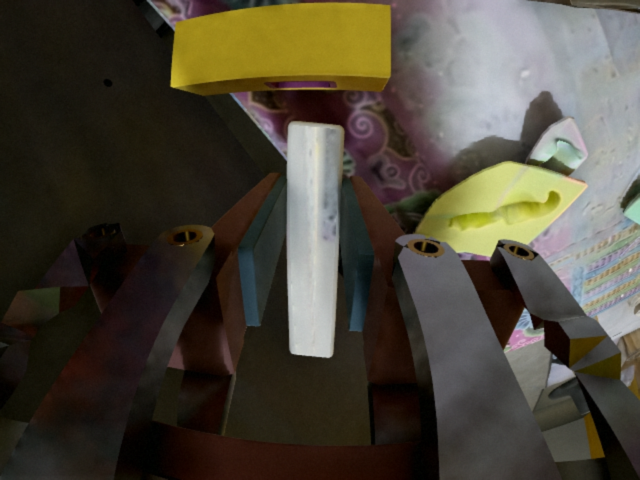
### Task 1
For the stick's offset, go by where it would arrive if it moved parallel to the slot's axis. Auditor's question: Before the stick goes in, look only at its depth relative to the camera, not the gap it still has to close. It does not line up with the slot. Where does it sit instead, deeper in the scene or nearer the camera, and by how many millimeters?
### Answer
Nearer the camera, 4.7 mm
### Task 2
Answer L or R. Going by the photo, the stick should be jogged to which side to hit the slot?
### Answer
L
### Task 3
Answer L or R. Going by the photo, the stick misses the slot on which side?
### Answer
R
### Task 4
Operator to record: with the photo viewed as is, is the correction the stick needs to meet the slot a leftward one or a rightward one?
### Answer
Leftward
